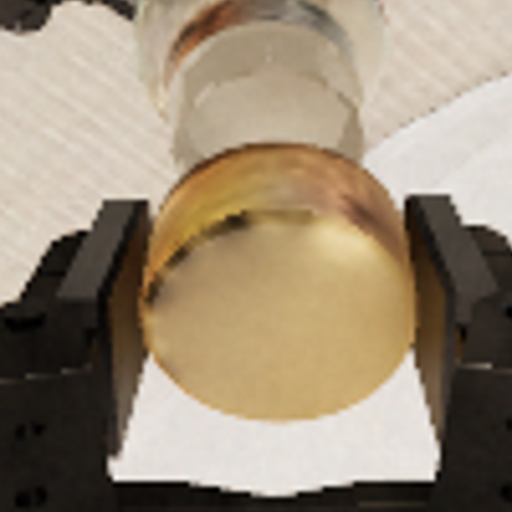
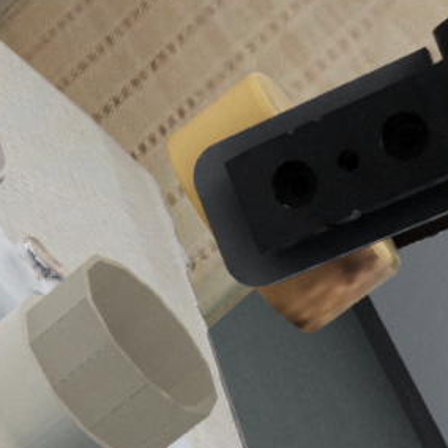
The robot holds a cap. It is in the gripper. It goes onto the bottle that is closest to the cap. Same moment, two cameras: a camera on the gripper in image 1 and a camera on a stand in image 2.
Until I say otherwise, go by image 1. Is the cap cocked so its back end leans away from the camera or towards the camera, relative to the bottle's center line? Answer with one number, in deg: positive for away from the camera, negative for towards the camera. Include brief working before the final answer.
If it were straight, the cap would be seen about 39° from end-on
It's seen about 37° from end-on
Its back end leans 39 - 37 = 2° towards the camera, so its leading end points away from the camera
Final answer: -2
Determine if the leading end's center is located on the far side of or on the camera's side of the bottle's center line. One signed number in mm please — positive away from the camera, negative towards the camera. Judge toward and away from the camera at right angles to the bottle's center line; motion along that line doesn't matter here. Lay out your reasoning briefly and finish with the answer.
Image 1: leading end at (278, 248), bottle at (269, 150)
Image 2: leading end at (242, 235), bottle at (152, 333)
Let g be the gap along the axis, d the offset away from image 1's camera, and s the offset to the right in image 1
s ≈ 0.0 mm
In image 1 it looks 15.7 mm out along the axis: 0.55 g + 0.83 d = 15.7
In image 2 it looks 22.1 mm out along the axis: 0.94 g + 0.03 d - 0.34 s = 22.1
Solving: g = 23.4 mm, d = 3.4 mm
Final answer: 3.4
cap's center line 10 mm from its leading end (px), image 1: (278, 289)
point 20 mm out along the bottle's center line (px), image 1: (275, 219)
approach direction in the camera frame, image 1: [-0.04, -0.51, 0.86]
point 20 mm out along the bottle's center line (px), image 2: (238, 263)
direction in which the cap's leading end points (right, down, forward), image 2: [-0.77, 0.57, 0.29]
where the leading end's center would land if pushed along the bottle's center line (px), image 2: (141, 318)
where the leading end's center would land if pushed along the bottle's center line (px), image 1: (270, 165)
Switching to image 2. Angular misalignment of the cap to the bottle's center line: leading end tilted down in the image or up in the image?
up
